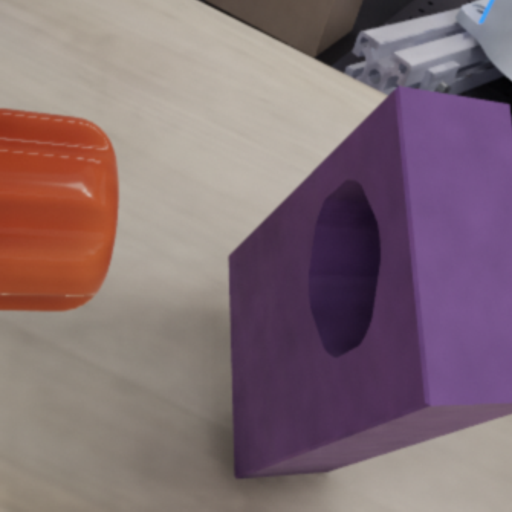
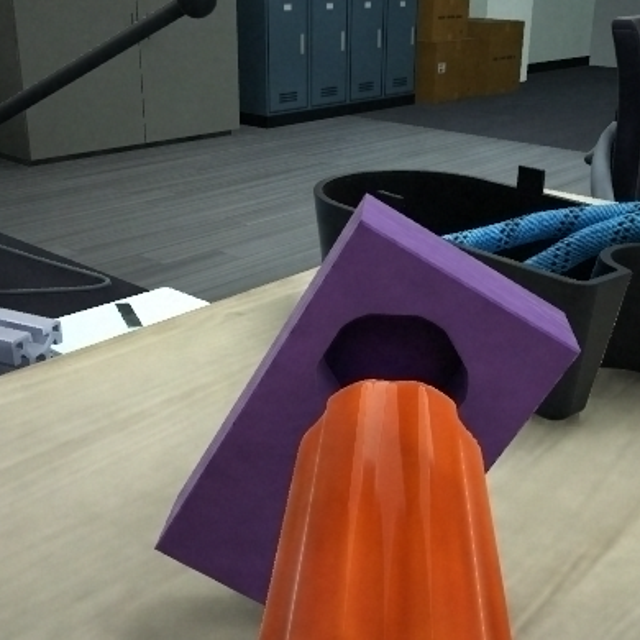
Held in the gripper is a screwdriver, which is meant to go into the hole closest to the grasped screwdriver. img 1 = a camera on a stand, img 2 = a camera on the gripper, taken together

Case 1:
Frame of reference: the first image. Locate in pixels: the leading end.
[105, 216]
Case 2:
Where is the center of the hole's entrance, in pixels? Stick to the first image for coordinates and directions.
[341, 268]
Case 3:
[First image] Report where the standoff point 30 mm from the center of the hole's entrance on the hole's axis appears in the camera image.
[174, 260]
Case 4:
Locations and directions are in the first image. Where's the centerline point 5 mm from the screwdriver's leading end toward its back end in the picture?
[70, 213]
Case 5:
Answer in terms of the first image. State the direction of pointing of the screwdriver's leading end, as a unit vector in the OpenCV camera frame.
[0.84, 0.08, 0.54]
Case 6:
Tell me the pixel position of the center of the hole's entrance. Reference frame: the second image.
[391, 381]
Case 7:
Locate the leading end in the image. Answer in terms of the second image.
[389, 446]
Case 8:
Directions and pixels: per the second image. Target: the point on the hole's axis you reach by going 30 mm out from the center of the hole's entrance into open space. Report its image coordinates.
[388, 453]
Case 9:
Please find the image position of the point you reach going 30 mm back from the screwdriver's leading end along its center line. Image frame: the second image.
[387, 557]
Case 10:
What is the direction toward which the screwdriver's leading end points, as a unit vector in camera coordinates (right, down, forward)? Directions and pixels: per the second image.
[0.04, -0.36, 0.93]
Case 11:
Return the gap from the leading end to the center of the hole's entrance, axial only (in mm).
42 mm
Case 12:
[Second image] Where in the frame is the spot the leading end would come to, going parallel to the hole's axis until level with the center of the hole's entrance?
[394, 344]
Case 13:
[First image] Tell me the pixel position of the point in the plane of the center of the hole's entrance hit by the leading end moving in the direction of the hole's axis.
[357, 233]
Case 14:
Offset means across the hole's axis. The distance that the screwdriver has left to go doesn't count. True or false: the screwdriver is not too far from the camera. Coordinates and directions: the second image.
True
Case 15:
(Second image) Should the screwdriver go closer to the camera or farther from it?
Farther
